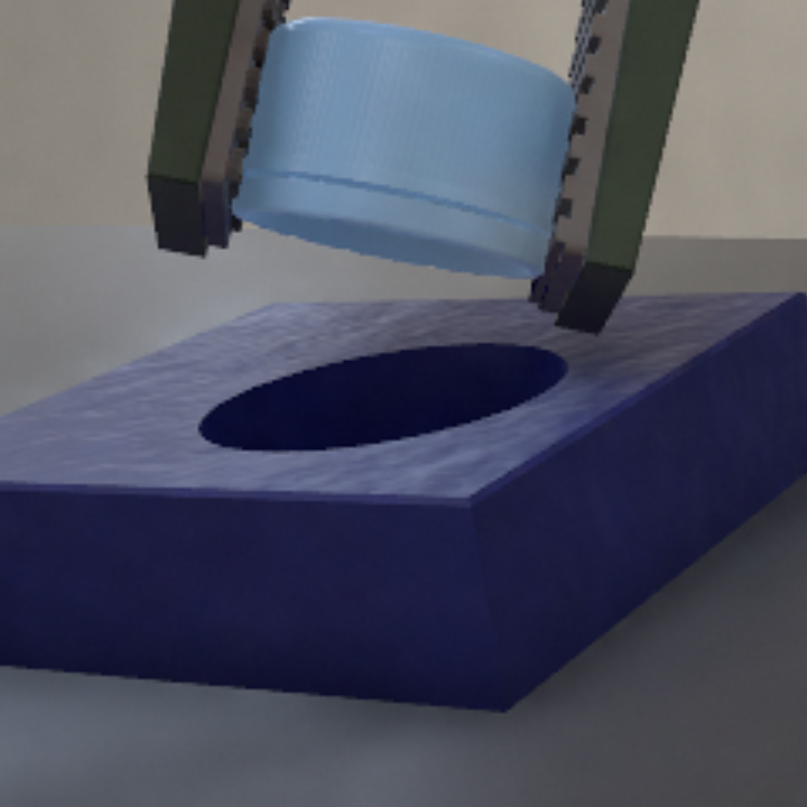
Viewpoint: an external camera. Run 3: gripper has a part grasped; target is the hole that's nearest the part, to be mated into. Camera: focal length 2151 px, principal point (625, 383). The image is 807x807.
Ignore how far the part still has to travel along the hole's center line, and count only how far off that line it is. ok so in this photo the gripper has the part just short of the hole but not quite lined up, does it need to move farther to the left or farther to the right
farther to the left
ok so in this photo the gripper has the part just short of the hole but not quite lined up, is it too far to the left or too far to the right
too far to the right
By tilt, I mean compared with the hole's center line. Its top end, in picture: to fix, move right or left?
left
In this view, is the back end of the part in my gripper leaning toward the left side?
No
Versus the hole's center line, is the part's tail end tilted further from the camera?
yes
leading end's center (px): (389, 245)
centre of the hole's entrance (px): (384, 393)
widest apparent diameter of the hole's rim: 374 px
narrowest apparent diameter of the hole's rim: 89 px
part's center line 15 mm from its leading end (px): (418, 97)
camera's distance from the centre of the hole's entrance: 21.6 cm
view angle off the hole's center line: 76°
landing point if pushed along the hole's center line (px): (414, 388)
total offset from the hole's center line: 0.30 cm
